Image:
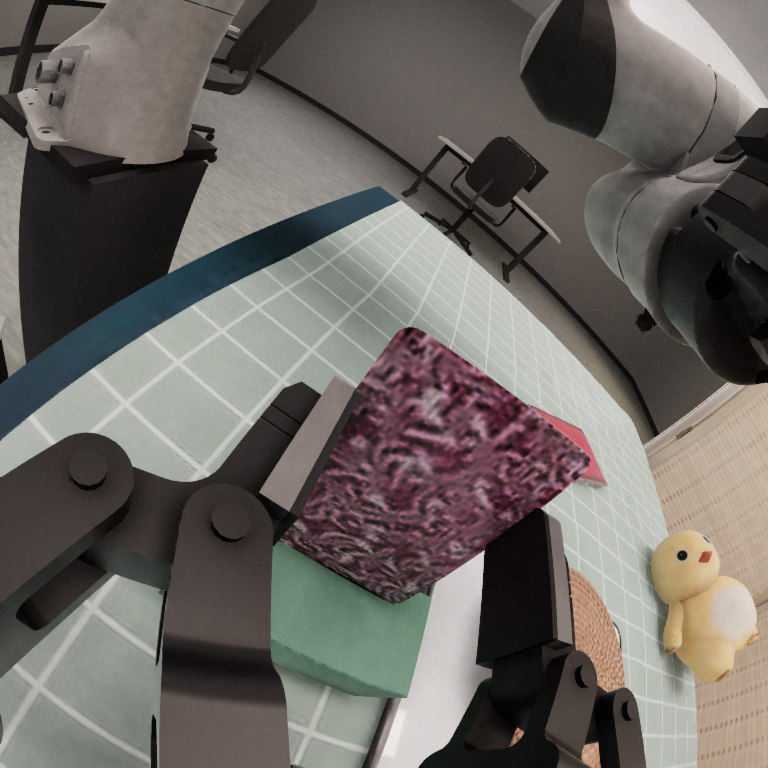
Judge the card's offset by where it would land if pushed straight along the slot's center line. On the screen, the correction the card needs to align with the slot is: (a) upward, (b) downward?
(a) upward
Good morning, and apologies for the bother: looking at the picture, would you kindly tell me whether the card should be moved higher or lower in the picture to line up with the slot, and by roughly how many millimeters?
Higher, by 4.4 mm
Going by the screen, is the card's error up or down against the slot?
The error is down on the screen.
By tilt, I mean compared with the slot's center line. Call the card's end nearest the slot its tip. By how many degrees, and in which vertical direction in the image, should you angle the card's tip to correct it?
8.5° up
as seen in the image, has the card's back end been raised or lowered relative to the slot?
it's been raised.
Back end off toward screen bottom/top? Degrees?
Toward screen top, 8.5°
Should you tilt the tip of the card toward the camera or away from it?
away
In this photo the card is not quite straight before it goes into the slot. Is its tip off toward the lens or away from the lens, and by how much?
Toward the lens, 3.9°
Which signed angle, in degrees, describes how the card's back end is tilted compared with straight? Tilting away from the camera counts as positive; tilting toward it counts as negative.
+3.9°
